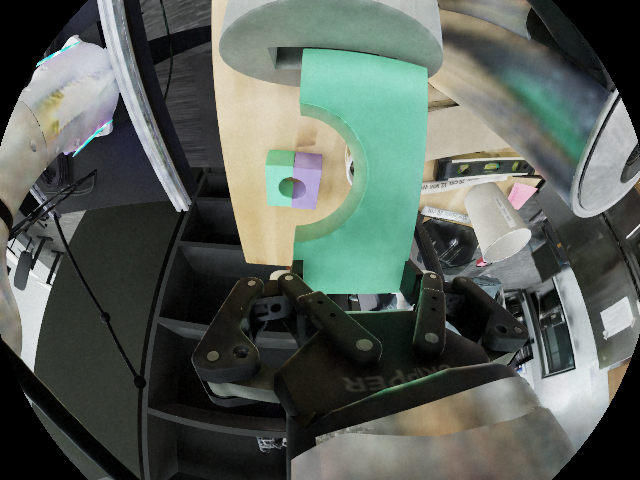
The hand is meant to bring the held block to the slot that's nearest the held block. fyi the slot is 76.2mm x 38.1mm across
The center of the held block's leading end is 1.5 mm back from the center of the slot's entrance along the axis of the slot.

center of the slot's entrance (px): (330, 60)
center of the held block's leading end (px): (361, 65)
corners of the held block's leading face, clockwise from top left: (302, 47), (427, 67), (404, 83), (303, 70)
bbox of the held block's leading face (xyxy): [302, 47, 427, 83]
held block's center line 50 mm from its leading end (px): (358, 136)
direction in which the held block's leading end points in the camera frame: [0.05, -0.94, -0.33]
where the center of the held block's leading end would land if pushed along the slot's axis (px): (362, 63)
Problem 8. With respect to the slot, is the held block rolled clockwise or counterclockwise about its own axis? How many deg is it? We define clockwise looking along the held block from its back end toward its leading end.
0°
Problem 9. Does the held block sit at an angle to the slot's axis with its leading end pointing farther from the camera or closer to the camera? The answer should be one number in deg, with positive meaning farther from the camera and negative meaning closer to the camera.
+1
